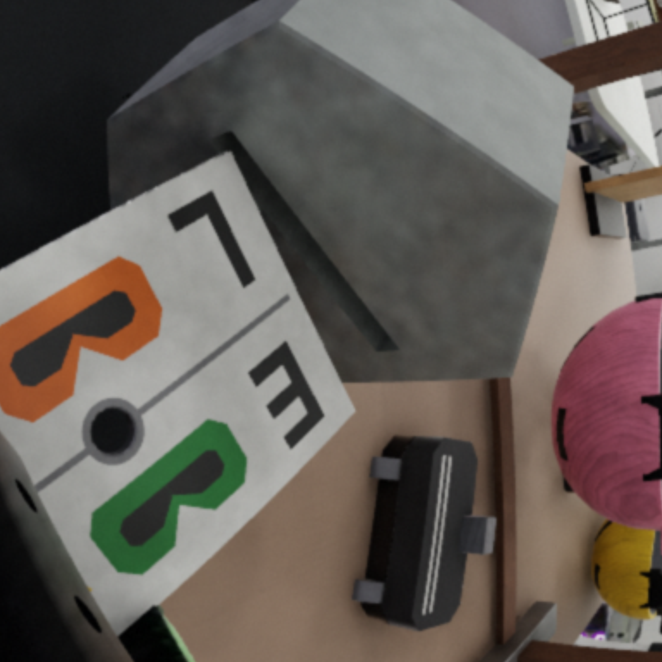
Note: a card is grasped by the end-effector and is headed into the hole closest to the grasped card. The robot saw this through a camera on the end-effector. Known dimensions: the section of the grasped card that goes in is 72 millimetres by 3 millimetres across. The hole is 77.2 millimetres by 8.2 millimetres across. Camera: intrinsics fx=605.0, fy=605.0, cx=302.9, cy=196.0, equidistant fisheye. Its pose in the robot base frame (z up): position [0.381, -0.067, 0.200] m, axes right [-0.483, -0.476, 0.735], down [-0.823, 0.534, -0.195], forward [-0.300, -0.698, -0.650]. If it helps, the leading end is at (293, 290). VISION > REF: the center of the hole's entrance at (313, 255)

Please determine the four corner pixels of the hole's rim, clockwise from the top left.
(207, 140), (231, 130), (400, 350), (376, 351)

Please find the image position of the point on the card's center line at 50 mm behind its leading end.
(130, 415)

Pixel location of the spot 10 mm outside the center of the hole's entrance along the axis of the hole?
(296, 285)

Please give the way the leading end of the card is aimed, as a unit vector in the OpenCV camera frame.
[0.61, -0.40, 0.68]

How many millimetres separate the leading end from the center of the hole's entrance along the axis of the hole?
11.9 mm

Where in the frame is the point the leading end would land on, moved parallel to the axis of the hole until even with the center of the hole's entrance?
(313, 254)

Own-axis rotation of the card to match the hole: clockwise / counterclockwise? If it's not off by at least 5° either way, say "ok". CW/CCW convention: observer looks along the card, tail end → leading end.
ok

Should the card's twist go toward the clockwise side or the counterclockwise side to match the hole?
clockwise

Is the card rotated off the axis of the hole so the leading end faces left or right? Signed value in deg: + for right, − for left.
17.6

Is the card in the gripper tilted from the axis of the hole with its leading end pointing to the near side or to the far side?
far side

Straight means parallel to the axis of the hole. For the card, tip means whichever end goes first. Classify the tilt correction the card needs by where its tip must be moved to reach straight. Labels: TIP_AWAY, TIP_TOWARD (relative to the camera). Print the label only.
TIP_TOWARD

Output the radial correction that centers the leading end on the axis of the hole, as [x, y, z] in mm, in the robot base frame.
[-0.4, -0.1, -0.3]

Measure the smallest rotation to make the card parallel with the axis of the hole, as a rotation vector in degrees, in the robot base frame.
[5, 1, 18]

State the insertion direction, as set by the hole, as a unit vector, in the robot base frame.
[0.14, -0.99, 0.00]

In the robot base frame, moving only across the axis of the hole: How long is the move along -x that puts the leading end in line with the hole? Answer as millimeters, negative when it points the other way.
0.4
